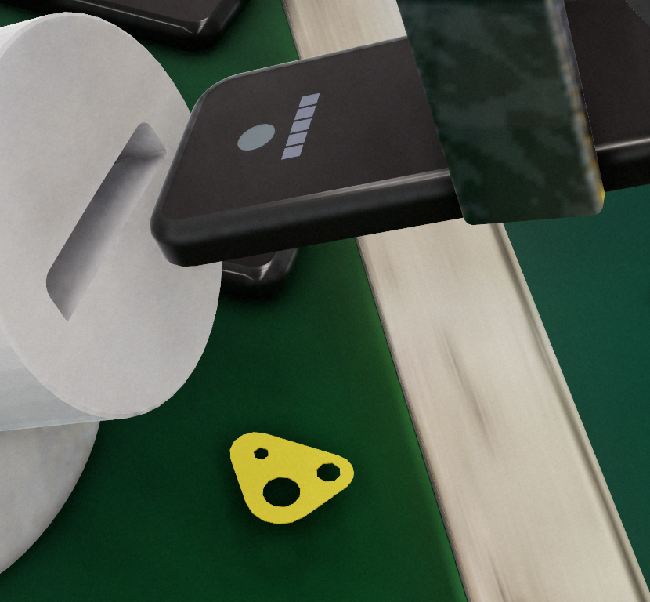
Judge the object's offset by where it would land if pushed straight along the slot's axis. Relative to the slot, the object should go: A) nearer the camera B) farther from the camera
B

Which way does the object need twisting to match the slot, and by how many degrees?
Clockwise, 2°

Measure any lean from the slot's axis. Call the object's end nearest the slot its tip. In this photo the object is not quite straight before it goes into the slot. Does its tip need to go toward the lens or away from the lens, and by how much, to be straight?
Away from the lens, 8°

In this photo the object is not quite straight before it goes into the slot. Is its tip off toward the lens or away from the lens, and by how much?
Toward the lens, 8°

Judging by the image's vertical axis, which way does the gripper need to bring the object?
Down

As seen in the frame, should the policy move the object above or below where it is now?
Below
